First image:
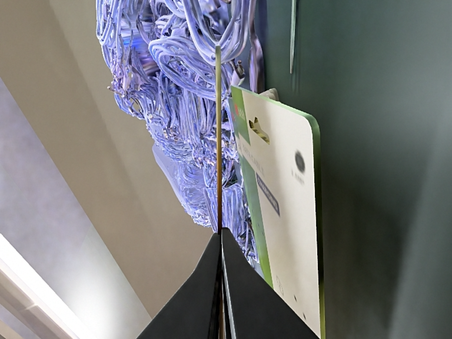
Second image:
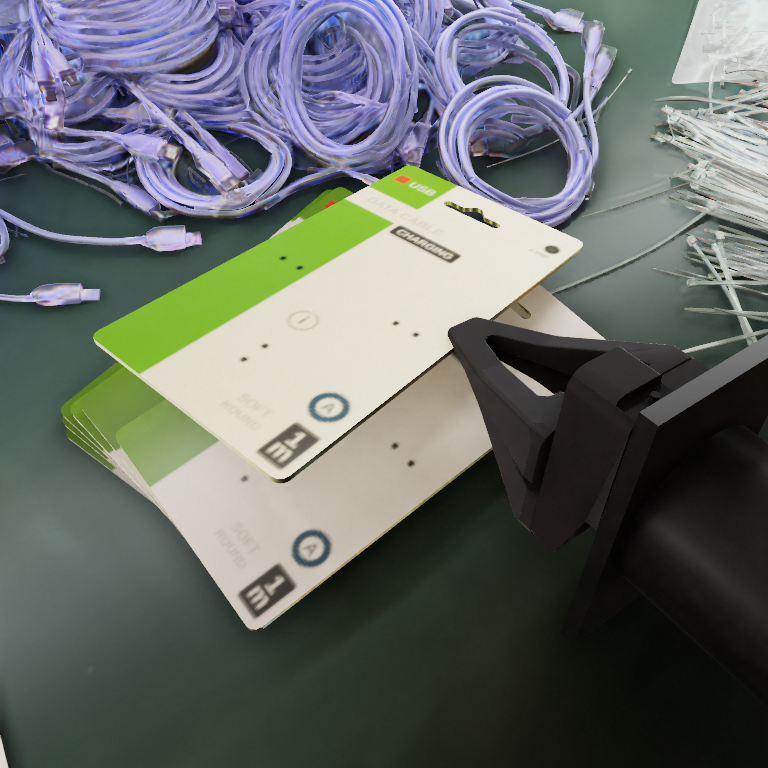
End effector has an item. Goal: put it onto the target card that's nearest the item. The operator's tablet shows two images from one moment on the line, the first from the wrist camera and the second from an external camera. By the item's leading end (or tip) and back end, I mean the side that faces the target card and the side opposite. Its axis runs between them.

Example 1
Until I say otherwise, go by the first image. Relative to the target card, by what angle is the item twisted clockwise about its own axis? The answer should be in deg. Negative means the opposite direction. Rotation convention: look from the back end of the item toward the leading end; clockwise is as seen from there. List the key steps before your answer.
Across its leading end, its midline runs from (219, 63) to (221, 324)
Matched to the target card, that would run from (219, 60) to (221, 306)
So it's rolled about 10° anticlockwise
Answer: -10

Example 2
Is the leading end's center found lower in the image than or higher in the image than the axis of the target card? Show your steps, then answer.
Leading end at (220, 213), target card at (274, 249)
Gap along the axis ≈ 25.6 mm
Pushed straight on, it lands at (257, 203)
Its miss has a component of 49.0 px toward the top of the picture
Scale that way ≈ 1.63 px/mm
Offset = 49.0 / 1.63 = 30.1 mm
Answer: Higher

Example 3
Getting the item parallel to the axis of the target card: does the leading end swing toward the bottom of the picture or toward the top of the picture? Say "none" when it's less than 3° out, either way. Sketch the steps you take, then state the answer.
Leading end at (220, 213)
10 mm back along its center line: (205, 213)
If it were straight, that would be at (206, 217)
The difference has a component of 3.7 px toward the top of the picture
At about 1.53 px/mm, that's 3.7 / 1.53 = 2.4 mm
Its back end leans asin(2.4 / 10) = 14° that way, so its leading end points toward the bottom of the picture
Answer: Up

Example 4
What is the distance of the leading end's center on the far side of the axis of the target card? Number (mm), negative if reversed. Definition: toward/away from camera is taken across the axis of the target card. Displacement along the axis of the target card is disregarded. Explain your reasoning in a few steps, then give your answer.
The first image: leading end at (220, 213), target card at (274, 249)
The second image: leading end at (361, 288), target card at (371, 388)
Let g be the gap along the axis, d the offset away from the first image's camera, and s the offset downward in the first image
s ≈ -30.1 mm
In the first image it looks 26.3 mm out along the axis: 0.98 g + 0.19 d + 0.02 s = 26.3
In the second image it looks -1.4 mm across the axis (right is positive): -0.97 d - 0.24 s = -1.4
Solving: g = 25.7 mm, d = 8.9 mm
Answer: 8.9
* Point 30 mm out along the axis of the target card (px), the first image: (226, 263)
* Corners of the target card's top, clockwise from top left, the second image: (107, 433), (455, 214), (621, 346), (252, 635)
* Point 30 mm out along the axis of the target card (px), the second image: (368, 344)
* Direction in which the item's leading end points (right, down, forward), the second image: [-0.04, 0.73, 0.68]
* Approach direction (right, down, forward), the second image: [0.02, 0.55, 0.83]
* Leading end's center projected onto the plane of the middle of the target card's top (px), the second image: (364, 327)

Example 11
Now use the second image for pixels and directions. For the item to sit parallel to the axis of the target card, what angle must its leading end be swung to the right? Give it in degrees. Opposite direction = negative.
4
